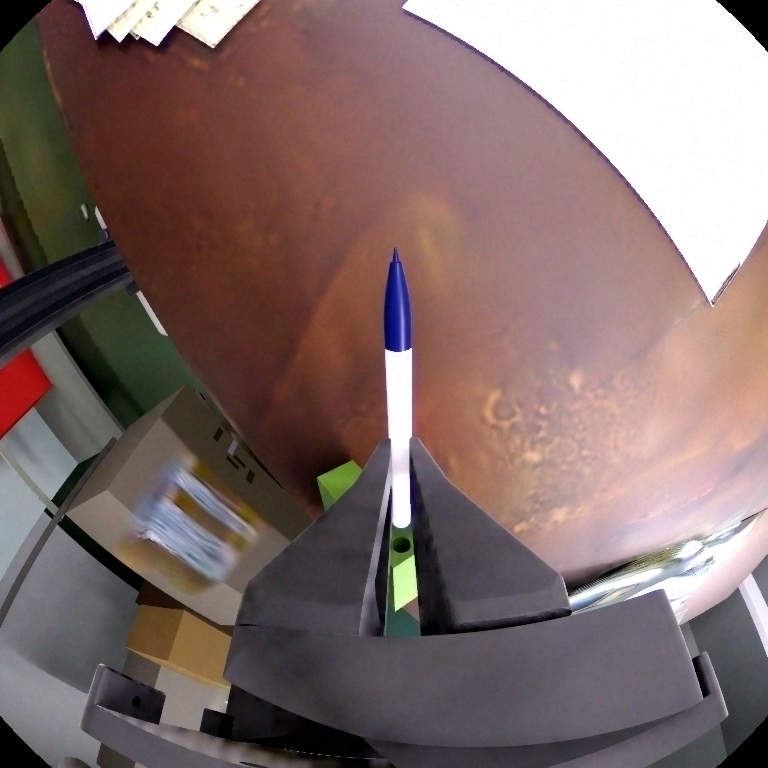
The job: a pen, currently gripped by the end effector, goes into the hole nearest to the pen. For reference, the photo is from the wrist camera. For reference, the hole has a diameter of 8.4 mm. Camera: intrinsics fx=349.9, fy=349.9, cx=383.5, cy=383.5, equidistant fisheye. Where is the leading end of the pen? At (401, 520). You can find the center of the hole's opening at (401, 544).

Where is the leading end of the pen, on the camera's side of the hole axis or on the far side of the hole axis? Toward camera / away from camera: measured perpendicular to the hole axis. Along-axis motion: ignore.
far side

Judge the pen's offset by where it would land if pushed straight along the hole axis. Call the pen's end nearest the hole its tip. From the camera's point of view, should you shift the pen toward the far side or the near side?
The near side

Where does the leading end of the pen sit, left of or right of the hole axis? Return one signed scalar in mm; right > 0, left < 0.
0.1

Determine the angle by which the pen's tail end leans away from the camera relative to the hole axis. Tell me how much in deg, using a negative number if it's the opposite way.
1

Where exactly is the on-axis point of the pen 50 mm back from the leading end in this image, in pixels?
(399, 428)

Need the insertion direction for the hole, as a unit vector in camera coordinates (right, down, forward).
[0.04, 0.85, 0.53]

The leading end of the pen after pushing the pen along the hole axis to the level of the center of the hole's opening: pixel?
(401, 539)
